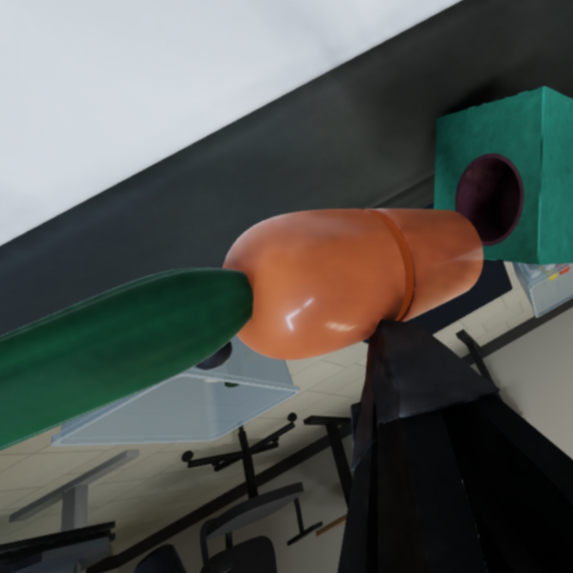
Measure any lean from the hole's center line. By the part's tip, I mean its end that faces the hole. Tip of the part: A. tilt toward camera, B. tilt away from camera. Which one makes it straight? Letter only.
A
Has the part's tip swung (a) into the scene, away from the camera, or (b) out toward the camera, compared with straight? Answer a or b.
a
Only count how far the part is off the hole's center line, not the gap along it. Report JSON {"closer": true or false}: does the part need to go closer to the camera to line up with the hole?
{"closer": false}
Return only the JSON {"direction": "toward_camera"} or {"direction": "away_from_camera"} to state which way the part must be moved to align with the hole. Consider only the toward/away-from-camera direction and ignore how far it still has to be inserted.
{"direction": "away_from_camera"}
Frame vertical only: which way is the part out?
Toward the bottom
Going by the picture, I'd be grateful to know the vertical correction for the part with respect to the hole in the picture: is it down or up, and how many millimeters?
Up, 23 mm
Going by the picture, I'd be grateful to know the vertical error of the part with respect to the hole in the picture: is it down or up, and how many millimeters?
Down, 23 mm
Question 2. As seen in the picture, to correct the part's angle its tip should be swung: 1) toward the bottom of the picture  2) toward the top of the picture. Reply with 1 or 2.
1
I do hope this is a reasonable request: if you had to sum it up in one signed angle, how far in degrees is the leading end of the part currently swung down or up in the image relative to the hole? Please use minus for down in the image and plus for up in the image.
+6°
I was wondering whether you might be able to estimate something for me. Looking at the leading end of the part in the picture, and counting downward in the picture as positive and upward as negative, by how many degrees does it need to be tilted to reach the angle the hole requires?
+6°
